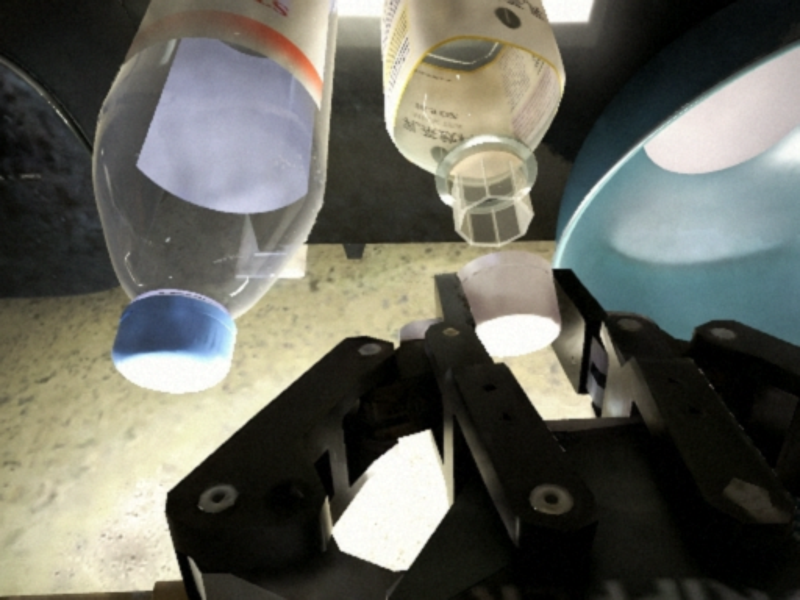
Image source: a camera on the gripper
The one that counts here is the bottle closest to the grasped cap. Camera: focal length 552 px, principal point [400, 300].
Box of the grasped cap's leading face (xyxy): [454, 250, 551, 302]
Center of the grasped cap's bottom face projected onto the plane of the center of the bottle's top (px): [495, 240]
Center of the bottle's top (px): [493, 222]
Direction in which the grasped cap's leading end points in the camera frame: [-0.04, -0.86, 0.51]
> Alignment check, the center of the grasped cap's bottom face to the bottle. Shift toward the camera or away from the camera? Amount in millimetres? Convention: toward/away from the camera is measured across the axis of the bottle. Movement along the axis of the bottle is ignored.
Toward, 8.7 mm
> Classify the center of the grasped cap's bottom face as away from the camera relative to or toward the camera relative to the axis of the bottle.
Away
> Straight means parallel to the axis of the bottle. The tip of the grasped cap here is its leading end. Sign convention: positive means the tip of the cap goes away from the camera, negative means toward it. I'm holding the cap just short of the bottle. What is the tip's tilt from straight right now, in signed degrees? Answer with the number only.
-4
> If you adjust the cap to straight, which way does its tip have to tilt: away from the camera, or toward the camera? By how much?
Away from the camera, 4 degrees
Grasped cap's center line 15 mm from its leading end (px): [509, 322]
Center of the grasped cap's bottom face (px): [502, 278]
